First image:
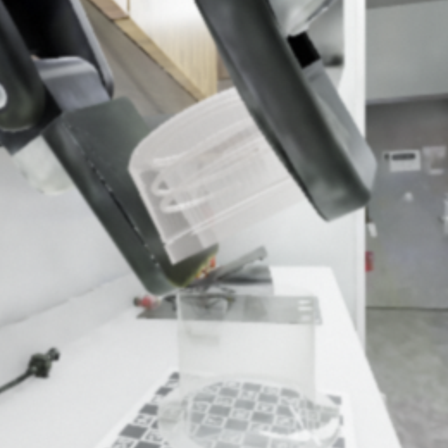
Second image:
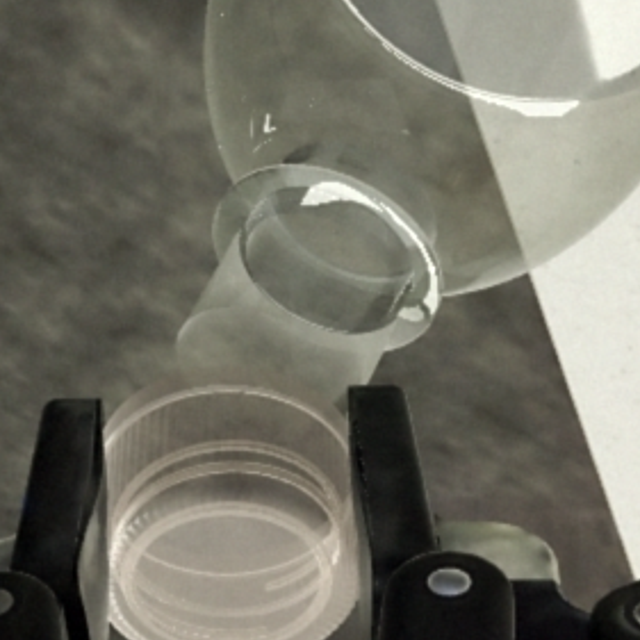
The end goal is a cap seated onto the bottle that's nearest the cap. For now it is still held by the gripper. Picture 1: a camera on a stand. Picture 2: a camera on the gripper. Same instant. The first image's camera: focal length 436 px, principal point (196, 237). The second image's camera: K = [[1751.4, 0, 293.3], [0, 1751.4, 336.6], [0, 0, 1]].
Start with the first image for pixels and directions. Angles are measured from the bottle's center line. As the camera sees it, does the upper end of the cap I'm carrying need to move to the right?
Yes

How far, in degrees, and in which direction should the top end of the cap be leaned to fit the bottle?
25° to the right

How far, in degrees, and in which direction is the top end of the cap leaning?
25° to the left

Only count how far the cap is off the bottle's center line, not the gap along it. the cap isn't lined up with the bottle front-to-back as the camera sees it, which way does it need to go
forward, toward the camera

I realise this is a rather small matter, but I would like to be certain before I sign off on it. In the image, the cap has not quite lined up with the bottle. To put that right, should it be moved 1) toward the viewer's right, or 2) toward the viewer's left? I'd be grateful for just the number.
2

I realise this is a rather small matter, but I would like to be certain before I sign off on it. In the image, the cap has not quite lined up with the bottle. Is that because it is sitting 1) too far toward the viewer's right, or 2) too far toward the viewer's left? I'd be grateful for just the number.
1

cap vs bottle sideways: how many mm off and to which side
1.5 mm, right

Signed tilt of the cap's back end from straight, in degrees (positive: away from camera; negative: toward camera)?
+3°

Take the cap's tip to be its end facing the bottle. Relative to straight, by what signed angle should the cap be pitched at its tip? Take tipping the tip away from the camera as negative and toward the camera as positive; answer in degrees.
-3°

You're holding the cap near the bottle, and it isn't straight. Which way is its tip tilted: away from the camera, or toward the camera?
toward
